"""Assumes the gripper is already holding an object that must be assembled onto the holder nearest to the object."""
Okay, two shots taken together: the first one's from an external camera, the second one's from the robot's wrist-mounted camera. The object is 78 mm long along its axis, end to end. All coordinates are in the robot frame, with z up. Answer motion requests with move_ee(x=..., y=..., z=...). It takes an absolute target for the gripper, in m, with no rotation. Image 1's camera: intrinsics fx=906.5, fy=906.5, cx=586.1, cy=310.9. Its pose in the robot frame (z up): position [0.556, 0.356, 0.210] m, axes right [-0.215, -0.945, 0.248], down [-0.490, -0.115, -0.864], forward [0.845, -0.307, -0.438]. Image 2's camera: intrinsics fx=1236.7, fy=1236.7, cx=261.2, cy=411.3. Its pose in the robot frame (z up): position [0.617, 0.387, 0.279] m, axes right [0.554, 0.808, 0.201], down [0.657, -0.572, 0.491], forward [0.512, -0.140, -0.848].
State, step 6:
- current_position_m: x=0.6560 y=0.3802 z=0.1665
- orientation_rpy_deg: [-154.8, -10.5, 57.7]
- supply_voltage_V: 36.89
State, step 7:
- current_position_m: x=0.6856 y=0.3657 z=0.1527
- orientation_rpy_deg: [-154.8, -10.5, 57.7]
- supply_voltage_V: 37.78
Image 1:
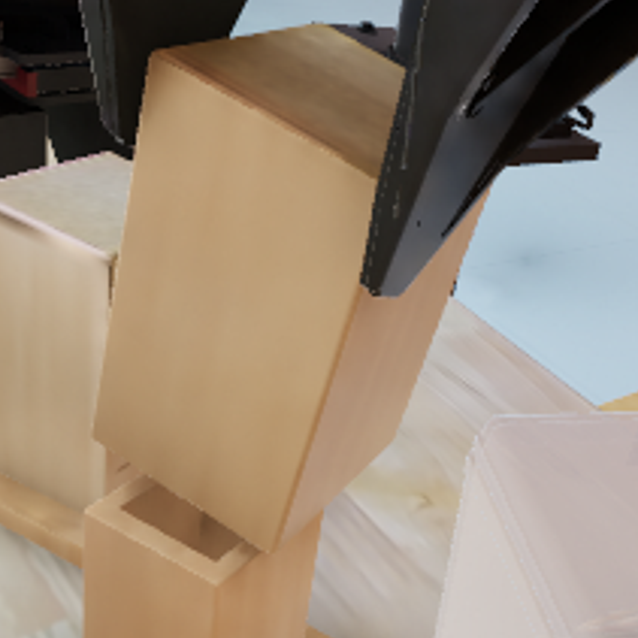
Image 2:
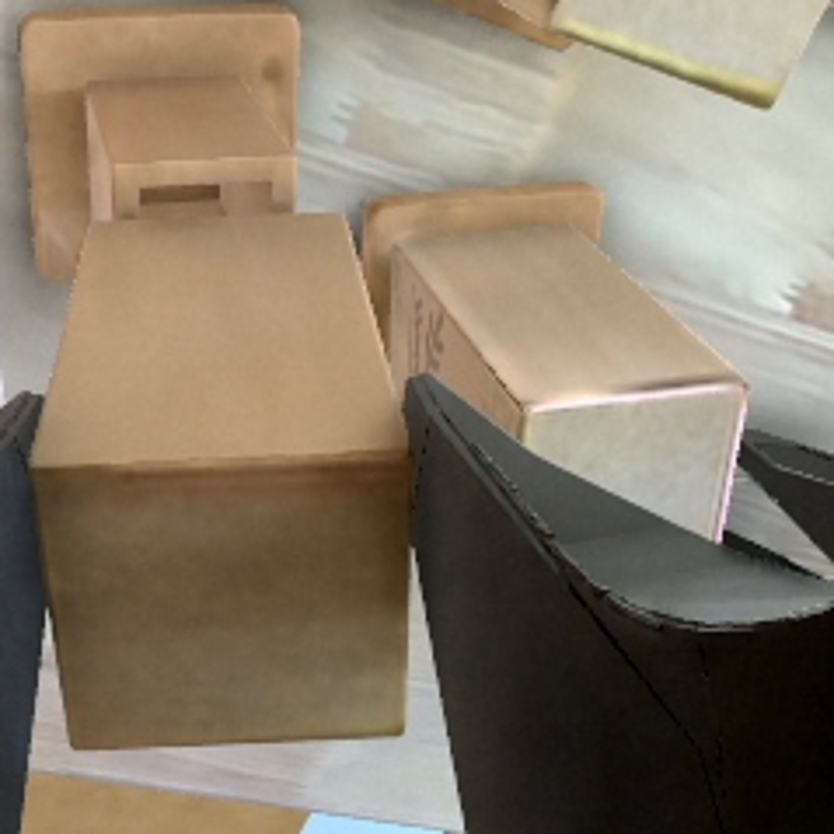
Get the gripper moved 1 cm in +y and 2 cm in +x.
move_ee(x=0.7056, y=0.3757, z=0.1527)

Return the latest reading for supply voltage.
37.78 V

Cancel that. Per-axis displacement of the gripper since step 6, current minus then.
x=0.0296 y=-0.0145 z=-0.0138

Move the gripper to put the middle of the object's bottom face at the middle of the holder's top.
move_ee(x=0.6736, y=0.3720, z=0.1457)
